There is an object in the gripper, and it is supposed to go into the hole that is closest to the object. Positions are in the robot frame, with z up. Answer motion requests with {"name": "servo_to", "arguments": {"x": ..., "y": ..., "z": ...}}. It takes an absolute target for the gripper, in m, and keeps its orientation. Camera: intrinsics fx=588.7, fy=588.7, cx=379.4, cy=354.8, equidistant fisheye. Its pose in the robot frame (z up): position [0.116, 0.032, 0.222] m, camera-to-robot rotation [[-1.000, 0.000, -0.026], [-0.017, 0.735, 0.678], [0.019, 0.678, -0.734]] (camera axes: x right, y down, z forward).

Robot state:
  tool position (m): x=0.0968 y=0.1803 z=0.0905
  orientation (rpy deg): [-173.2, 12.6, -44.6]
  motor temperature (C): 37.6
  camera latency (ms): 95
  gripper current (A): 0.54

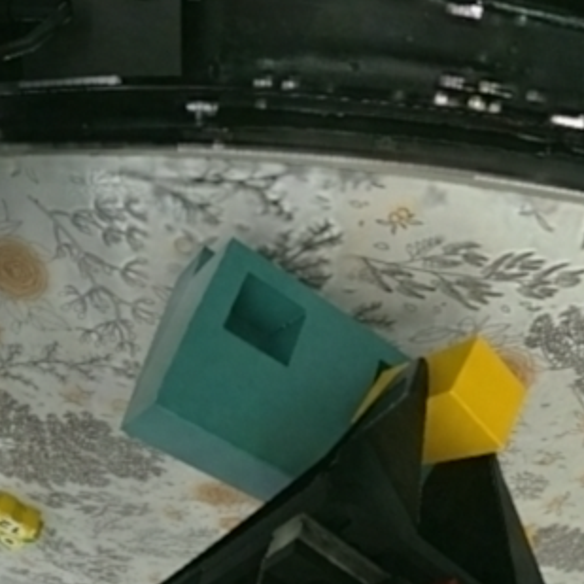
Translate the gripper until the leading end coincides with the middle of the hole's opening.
{"name": "servo_to", "arguments": {"x": 0.0928, "y": 0.1914, "z": 0.0710}}
